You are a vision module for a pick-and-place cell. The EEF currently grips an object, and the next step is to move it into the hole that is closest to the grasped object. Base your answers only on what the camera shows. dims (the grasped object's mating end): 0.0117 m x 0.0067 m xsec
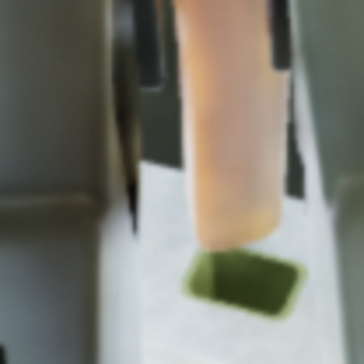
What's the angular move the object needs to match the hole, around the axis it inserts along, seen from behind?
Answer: 34 degrees clockwise
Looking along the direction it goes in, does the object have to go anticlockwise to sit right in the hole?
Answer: No
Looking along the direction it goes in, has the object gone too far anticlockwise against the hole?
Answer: Yes
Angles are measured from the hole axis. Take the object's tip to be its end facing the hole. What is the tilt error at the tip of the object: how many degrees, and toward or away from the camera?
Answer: 12° away from the camera
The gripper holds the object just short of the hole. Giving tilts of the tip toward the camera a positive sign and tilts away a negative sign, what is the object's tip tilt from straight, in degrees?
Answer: -12°
